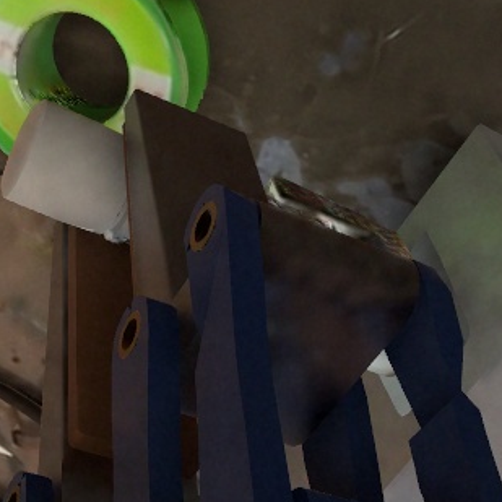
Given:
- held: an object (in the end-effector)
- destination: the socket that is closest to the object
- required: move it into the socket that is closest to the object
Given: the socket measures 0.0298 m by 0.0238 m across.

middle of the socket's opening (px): (411, 325)
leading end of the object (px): (400, 307)
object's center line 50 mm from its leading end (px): (158, 206)
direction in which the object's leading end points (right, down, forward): [0.87, 0.38, 0.32]
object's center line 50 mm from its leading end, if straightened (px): (165, 205)
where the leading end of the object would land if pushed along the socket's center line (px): (404, 309)
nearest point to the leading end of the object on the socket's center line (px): (407, 323)

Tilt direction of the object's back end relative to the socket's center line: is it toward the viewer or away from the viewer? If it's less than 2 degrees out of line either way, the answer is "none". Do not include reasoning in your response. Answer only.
away

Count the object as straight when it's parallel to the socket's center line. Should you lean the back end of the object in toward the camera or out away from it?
toward

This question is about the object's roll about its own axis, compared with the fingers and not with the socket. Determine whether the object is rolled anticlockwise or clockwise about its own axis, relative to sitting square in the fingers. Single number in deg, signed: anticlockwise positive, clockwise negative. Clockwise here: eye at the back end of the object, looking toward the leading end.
13

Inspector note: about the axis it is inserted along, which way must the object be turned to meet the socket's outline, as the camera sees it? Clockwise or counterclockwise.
clockwise

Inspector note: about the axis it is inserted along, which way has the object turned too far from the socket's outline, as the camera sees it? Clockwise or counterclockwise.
counterclockwise

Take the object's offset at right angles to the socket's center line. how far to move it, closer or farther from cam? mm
closer, 4.1 mm

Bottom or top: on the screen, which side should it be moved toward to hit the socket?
bottom

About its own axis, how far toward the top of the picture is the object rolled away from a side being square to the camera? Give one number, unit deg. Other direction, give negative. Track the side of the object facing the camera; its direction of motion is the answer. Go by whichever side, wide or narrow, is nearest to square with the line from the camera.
-20
